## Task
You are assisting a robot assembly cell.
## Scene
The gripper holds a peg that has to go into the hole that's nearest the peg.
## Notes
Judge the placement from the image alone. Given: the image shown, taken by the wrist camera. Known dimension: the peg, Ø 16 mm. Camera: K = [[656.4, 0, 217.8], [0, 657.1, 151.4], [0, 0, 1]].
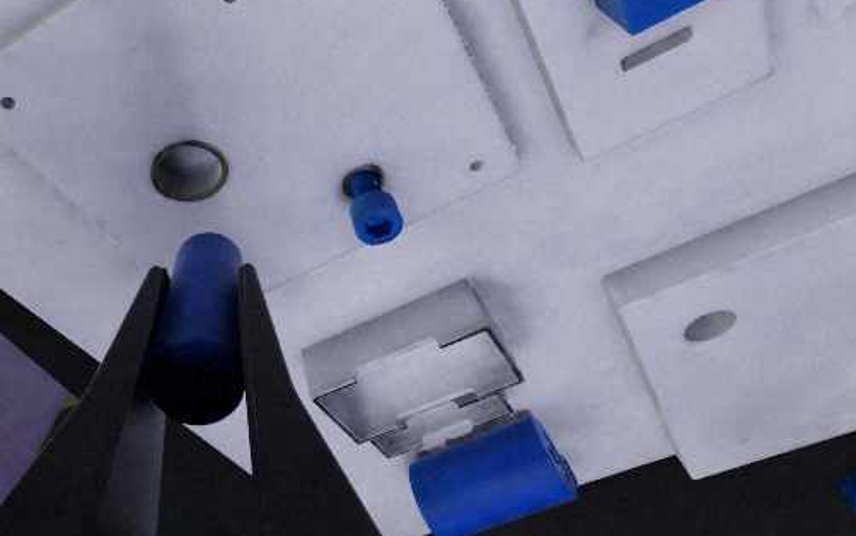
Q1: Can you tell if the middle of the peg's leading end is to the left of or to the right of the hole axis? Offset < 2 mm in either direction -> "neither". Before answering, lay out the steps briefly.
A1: Leading end at [209, 264], hole at [189, 172]
Gap along the axis ≈ 33.2 mm
Pushed straight in, it lands at [203, 174]
Its miss has a component of 13.8 px to the right
Scale that way ≈ 3.66 px/mm
Offset = 13.8 / 3.66 = 3.8 mm
Answer: right
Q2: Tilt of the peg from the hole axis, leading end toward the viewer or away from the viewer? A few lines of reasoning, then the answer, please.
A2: If it were straight, the peg would be seen about 47° from end-on
It's seen about 23° from end-on
Its back end leans 47 - 23 = 24° toward the viewer, so its leading end points away from the viewer
Answer: away
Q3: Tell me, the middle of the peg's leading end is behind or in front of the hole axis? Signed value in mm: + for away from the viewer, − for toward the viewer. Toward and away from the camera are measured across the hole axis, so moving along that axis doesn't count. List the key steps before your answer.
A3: Leading end at [209, 264], hole at [189, 172]
Gap along the axis ≈ 33.2 mm
Pushed straight in, it lands at [203, 174]
Its miss has a component of 3.0 px away from the viewer
Scale that way ≈ 2.85 px/mm
Offset = 3.0 / 2.85 = 1.1 mm
Answer: 1.1
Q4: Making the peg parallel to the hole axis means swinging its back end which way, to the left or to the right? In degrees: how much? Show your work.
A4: Leading end at [209, 264]
30 mm back along its center line: [202, 327]
If it were straight, that would be at [216, 375]
The difference has a component of 12.1 px to the left
At about 5.17 px/mm, that's 12.1 / 5.17 = 2.3 mm
Its back end leans asin(2.3 / 30) = 4° that way, so its leading end points to the right
Answer: right, 4°
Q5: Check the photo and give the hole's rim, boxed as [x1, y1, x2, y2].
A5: [157, 146, 221, 197]
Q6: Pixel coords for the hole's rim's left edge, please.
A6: [156, 174]
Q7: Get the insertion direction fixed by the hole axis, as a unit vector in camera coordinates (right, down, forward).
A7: [-0.06, -0.60, 0.80]
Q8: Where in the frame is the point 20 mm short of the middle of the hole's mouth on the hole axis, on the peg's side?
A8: [191, 223]
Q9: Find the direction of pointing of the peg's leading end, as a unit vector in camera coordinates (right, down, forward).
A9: [0.03, -0.23, 0.97]
